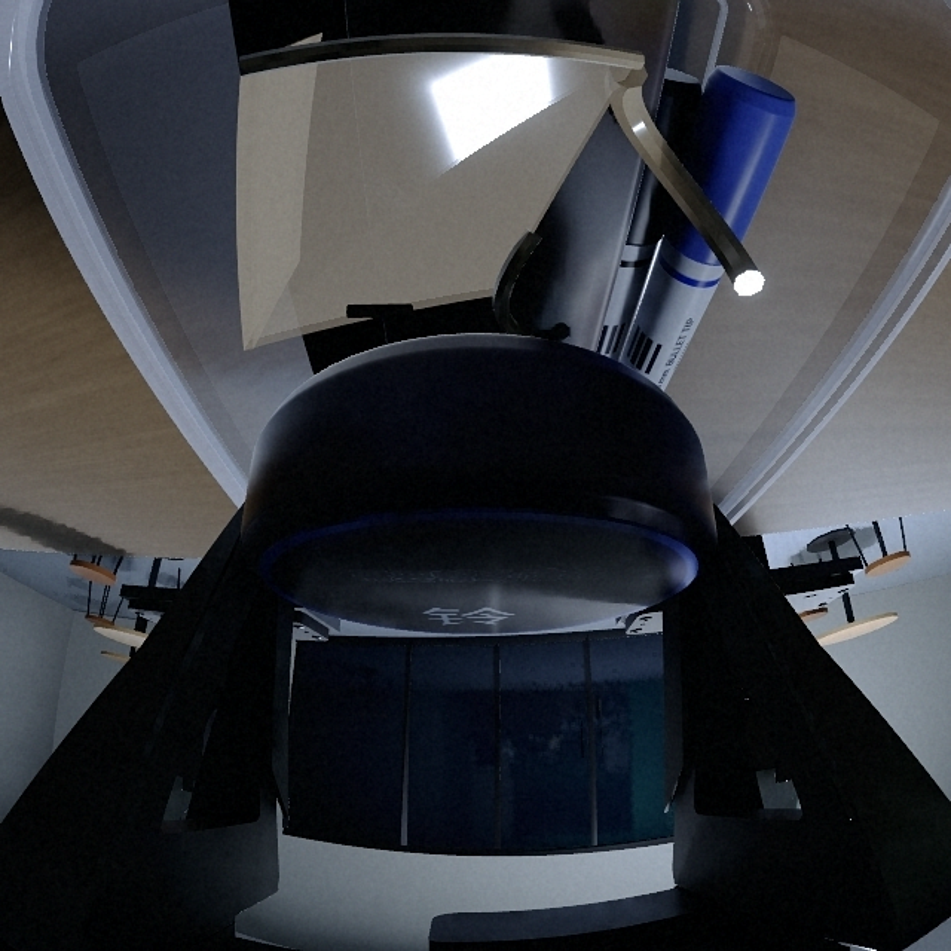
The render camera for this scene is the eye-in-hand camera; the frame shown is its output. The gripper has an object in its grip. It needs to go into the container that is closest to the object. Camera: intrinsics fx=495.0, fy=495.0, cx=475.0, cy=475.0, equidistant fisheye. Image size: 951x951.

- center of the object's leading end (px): x=478, y=485
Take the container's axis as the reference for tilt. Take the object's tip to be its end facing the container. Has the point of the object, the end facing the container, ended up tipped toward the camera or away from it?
Toward the camera
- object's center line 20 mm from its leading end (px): x=479, y=592
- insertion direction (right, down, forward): [0.00, -0.86, 0.52]
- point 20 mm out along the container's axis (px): x=508, y=571
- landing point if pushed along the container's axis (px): x=478, y=467
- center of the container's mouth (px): x=505, y=471
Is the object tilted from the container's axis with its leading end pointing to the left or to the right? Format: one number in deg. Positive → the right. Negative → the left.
0
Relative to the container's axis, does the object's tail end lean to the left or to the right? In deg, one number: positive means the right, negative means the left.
0
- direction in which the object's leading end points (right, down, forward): [0.00, -0.89, 0.46]
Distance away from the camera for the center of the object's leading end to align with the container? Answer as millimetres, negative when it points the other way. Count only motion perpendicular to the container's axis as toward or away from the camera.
1.6
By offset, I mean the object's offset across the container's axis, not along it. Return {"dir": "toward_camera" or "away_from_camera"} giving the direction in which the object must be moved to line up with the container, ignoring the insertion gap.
{"dir": "away_from_camera"}
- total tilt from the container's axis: 4°
